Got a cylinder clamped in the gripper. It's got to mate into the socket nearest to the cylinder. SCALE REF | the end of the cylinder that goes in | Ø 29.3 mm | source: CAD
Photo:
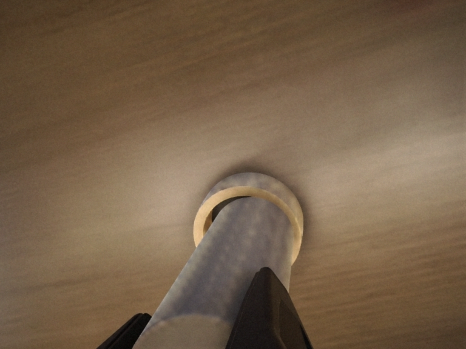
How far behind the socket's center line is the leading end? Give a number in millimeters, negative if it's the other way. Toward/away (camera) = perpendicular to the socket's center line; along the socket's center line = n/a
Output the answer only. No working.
-4.1
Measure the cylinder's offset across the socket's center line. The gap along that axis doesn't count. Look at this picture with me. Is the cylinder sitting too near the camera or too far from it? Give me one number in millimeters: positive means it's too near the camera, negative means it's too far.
+4.1 mm
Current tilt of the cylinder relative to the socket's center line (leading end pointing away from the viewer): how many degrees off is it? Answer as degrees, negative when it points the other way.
9
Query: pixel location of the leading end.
(252, 236)
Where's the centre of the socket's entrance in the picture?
(246, 237)
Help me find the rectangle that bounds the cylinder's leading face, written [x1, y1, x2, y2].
[212, 196, 293, 274]
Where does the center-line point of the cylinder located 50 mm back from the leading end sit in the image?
(232, 296)
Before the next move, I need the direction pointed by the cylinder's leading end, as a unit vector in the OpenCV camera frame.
[0.14, -0.20, 0.97]
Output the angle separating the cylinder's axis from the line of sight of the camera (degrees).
20 deg
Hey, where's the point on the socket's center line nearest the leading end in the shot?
(243, 243)
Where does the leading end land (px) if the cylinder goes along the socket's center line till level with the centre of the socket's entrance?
(254, 229)
